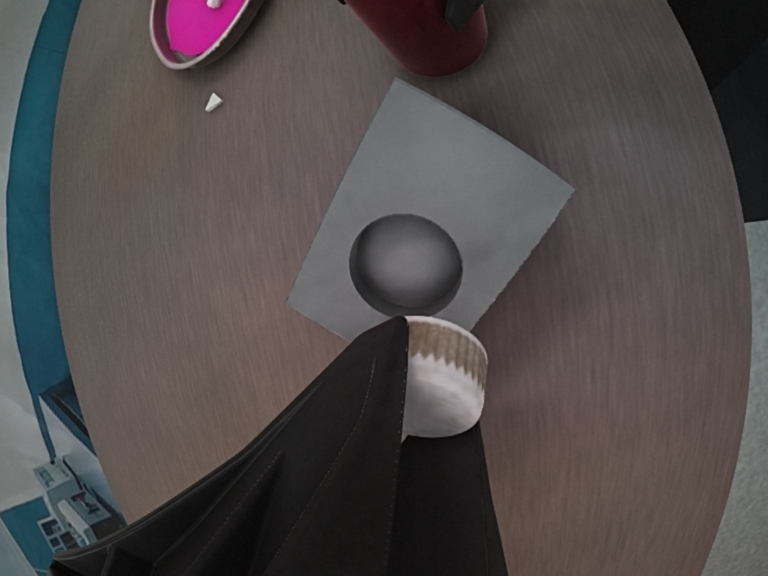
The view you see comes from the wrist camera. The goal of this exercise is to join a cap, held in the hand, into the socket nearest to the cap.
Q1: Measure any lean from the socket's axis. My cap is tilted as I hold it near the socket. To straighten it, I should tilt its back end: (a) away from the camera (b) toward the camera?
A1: b
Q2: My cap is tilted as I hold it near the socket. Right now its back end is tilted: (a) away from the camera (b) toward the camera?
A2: a
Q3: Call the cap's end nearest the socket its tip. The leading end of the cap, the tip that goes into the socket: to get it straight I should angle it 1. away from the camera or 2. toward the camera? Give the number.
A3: 1
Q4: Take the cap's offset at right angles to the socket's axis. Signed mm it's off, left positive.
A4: -12 mm
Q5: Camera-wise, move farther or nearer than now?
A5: Nearer
